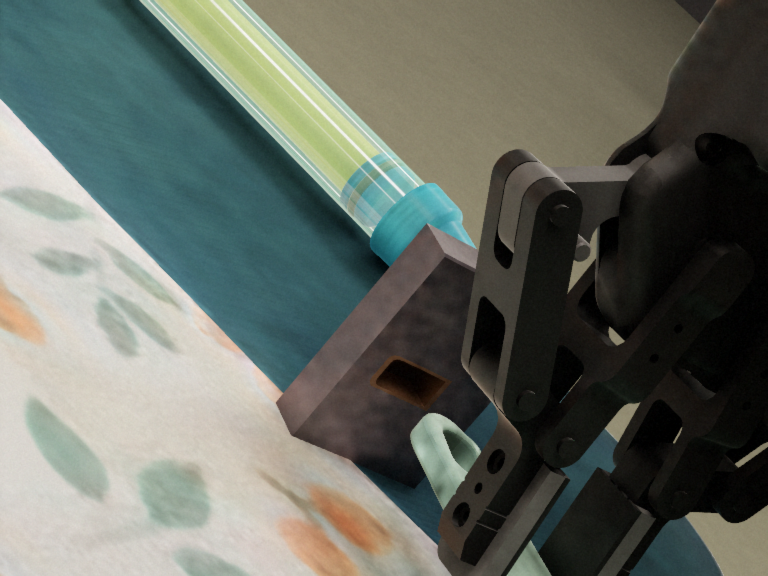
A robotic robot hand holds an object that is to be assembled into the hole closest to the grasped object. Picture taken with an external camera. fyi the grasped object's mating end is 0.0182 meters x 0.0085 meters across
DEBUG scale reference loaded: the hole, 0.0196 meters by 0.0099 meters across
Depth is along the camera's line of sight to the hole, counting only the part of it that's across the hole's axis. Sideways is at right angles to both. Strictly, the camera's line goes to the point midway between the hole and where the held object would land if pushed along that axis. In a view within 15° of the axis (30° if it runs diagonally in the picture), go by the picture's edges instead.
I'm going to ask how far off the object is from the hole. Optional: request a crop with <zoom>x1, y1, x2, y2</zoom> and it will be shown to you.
<zoom>350, 310, 540, 500</zoom>
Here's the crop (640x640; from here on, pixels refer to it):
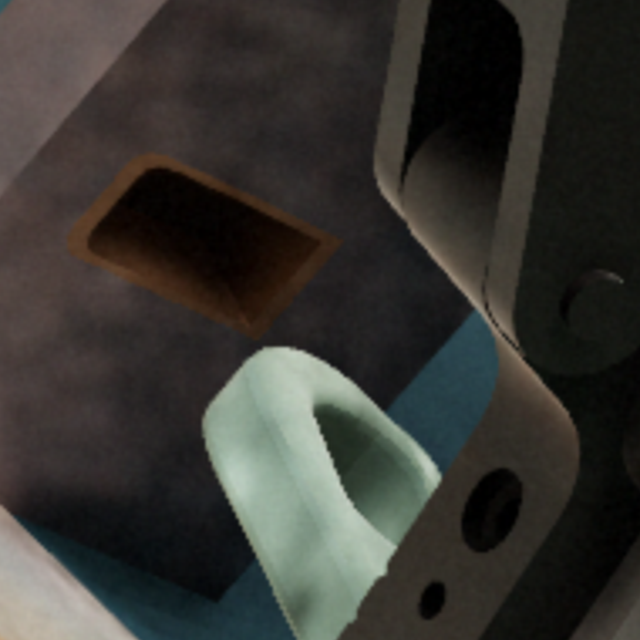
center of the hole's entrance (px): (201, 243)
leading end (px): (275, 384)
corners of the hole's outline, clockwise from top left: (152, 159), (323, 240), (249, 326), (77, 246)
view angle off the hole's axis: 44.3°
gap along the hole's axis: 17.9 mm
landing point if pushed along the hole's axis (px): (201, 247)
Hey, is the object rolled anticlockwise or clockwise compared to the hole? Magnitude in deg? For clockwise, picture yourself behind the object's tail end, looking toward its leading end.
0.6° anticlockwise
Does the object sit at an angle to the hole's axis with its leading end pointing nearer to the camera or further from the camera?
further
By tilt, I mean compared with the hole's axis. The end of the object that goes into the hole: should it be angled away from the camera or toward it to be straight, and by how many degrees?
Toward the camera, 2.9°
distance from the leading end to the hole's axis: 0.4 mm
